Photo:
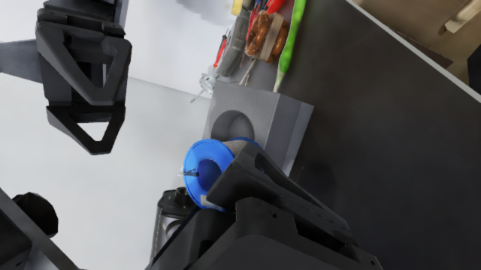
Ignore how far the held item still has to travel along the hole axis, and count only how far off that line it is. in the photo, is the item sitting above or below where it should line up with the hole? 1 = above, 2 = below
2
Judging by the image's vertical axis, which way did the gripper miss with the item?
Down
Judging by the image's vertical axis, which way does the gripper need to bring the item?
Up
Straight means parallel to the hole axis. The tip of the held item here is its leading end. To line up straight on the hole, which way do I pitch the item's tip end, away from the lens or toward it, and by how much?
Toward the lens, 3°
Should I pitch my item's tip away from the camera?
No.
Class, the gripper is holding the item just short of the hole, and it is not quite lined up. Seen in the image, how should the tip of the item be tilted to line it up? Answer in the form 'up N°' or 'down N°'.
down 5°
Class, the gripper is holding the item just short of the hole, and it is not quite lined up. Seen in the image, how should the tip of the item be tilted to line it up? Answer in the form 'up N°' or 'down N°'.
down 5°
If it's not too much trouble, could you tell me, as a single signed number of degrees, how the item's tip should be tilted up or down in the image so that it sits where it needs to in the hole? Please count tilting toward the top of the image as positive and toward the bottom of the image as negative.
-5°
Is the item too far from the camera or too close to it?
Too close to the camera, by 13.1 mm.
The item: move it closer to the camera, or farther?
Farther
